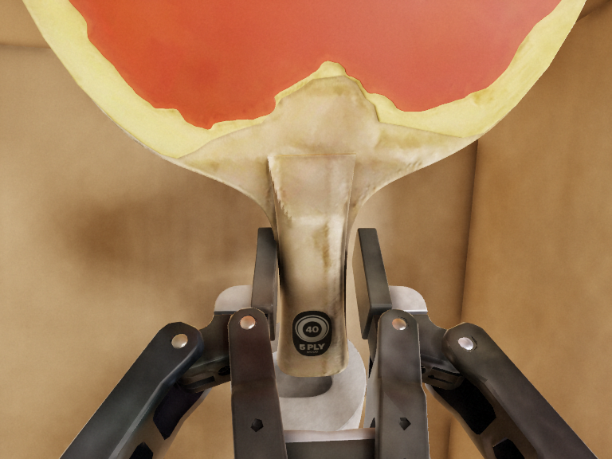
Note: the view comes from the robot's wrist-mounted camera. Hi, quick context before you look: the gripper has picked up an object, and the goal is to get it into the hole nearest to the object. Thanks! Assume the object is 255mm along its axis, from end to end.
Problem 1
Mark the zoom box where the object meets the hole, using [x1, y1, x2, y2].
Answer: [70, 50, 440, 420]
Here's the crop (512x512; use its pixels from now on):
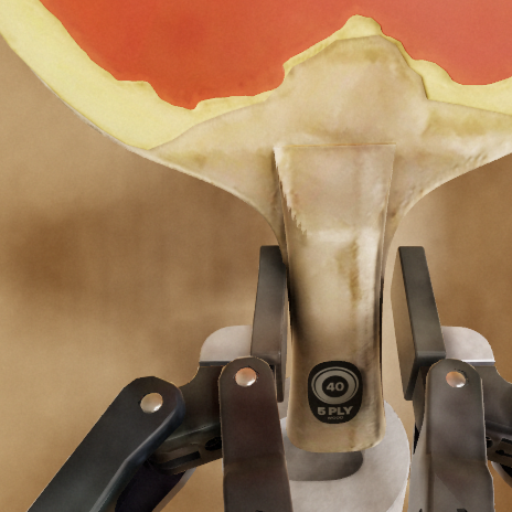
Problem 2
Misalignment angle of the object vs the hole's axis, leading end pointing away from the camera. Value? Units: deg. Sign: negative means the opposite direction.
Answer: -4.9
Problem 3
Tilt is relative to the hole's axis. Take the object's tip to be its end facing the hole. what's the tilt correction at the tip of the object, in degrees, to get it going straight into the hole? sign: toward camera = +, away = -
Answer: -4.9°
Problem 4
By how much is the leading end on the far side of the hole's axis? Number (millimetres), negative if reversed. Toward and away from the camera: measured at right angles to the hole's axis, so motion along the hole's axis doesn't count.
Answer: -0.6
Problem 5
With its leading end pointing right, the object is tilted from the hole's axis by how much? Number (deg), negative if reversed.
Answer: -0.5
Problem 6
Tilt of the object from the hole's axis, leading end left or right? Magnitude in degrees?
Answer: left, 0.5 degrees
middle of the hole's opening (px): x=316, y=446
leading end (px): x=336, y=424
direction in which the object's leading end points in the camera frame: [-0.01, 0.83, 0.55]
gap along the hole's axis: 14.5 mm
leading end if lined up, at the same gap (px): x=315, y=422
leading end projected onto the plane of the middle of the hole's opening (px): x=335, y=448
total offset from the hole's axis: 6.9 mm
